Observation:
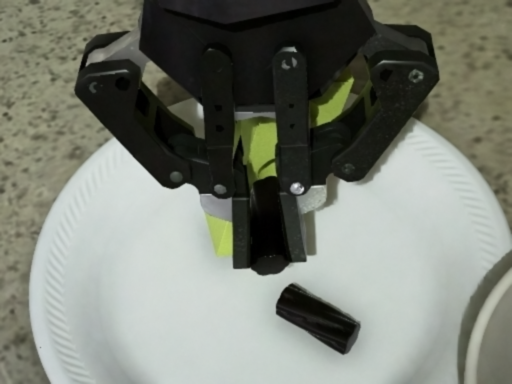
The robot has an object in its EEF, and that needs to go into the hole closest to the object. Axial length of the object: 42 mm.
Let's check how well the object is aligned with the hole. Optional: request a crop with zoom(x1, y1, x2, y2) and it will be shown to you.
zoom(170, 120, 330, 280)
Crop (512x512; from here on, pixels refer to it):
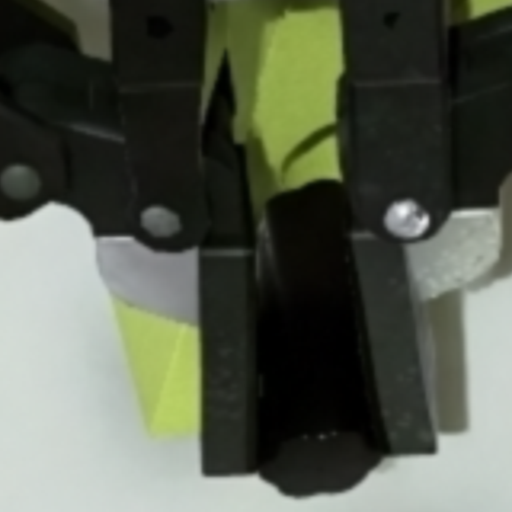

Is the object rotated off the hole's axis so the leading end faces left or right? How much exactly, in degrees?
right, 12°

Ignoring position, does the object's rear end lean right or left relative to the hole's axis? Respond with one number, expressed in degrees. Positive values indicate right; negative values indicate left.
-12

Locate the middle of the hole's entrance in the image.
[346, 161]

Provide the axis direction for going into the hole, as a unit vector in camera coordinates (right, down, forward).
[-0.24, -0.78, 0.58]

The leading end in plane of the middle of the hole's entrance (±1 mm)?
no

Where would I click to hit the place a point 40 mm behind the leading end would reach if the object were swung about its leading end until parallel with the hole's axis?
[393, 449]

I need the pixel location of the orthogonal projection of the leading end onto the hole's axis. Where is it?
[357, 194]

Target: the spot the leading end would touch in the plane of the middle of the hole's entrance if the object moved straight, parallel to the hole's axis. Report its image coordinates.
[306, 174]
